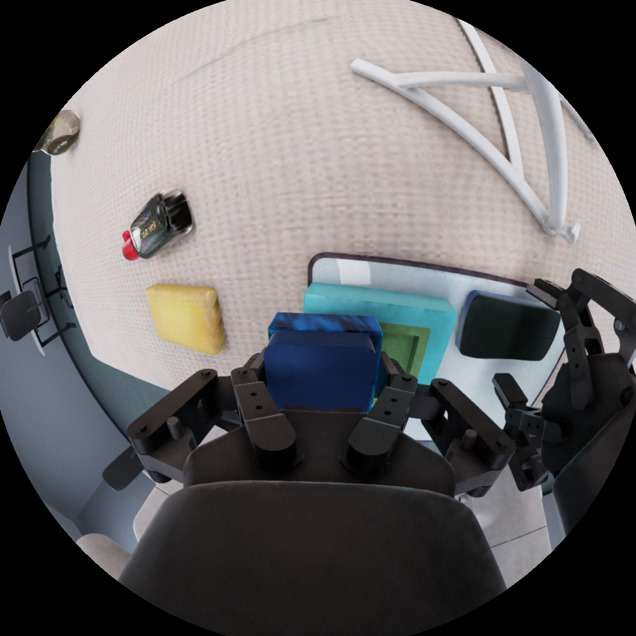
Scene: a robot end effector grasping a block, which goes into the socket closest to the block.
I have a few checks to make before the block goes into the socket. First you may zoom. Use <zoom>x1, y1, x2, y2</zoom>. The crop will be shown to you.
<zoom>200, 220, 460, 480</zoom>
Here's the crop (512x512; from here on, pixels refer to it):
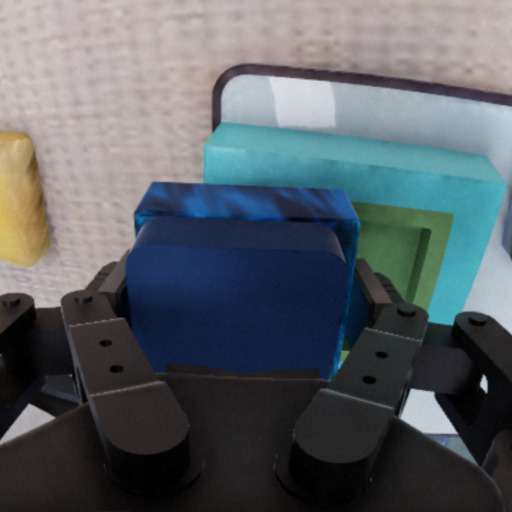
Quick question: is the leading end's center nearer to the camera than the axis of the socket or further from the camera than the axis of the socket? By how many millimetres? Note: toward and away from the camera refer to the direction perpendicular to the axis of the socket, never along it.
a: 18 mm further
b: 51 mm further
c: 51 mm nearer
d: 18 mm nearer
d
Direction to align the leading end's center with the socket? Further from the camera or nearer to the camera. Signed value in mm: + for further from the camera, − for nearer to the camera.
18
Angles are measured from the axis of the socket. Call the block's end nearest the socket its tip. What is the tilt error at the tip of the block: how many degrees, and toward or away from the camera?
5.5° away from the camera
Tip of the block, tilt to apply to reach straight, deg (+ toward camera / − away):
5.5°
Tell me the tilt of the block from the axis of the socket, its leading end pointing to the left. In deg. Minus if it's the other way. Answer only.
9.4
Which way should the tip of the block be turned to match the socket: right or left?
Right
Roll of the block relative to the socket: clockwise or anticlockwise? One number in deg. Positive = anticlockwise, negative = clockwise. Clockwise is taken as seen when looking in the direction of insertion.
0.4
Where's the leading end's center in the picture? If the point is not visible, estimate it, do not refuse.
(247, 269)
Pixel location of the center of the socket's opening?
(333, 290)
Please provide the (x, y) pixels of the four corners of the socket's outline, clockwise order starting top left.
(251, 206), (438, 229), (395, 356), (243, 336)
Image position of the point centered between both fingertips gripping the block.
(245, 281)
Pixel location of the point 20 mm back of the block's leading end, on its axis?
(246, 302)
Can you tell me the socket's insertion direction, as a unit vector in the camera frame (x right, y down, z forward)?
[0.21, -0.44, 0.87]
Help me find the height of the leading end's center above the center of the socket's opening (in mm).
18 mm
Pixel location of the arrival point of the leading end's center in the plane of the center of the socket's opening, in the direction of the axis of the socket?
(255, 242)
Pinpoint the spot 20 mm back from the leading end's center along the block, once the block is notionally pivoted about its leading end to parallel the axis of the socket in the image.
(236, 305)
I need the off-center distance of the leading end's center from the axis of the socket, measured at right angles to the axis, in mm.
38 mm
